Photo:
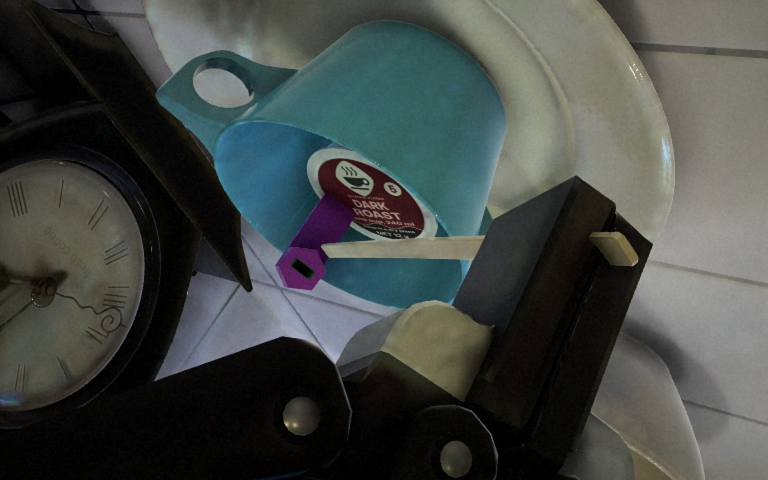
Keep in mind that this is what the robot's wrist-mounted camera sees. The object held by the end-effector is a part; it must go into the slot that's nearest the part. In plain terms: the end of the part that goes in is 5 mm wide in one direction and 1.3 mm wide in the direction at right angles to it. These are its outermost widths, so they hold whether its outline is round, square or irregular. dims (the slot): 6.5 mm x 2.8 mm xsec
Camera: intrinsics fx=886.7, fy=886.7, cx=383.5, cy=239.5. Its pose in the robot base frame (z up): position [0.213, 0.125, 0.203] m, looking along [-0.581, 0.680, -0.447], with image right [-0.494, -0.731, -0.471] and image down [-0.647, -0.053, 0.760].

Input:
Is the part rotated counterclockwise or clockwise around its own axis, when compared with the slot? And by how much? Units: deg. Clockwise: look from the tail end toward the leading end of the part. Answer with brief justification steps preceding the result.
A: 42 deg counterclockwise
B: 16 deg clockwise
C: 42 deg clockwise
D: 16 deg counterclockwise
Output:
Across its leading end, its midline runs from (321, 244) to (330, 256)
Matched to the slot, that would run from (320, 246) to (332, 255)
So it's rolled about 16° clockwise
Answer: B

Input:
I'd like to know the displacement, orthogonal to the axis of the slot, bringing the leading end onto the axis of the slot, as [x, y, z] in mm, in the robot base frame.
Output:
[0.8, 3.9, 8.5]

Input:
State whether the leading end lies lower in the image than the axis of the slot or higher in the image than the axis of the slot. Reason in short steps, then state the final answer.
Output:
Leading end at (326, 250), slot at (302, 268)
Gap along the axis ≈ 0.5 mm
Pushed straight in, it lands at (325, 250)
Its miss has a component of 18.0 px up in the image
Scale that way ≈ 3.12 px/mm
Offset = 18.0 / 3.12 = 5.8 mm
Answer: higher

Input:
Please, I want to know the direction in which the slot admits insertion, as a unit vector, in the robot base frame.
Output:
[-0.48, 0.81, -0.33]

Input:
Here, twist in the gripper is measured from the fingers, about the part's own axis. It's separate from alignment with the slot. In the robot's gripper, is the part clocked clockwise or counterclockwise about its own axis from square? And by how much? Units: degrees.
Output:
clockwise, 19 deg

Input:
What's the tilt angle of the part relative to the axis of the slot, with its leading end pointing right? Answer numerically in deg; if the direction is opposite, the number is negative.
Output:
-5

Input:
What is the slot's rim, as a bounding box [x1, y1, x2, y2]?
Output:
[291, 259, 313, 278]

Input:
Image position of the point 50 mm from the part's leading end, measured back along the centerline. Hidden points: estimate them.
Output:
(366, 250)

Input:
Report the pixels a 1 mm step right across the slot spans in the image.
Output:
3.1

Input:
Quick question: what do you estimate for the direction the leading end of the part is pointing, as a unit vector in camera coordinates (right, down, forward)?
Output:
[-0.28, 0.01, 0.96]

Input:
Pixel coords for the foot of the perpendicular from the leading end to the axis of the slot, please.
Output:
(303, 268)
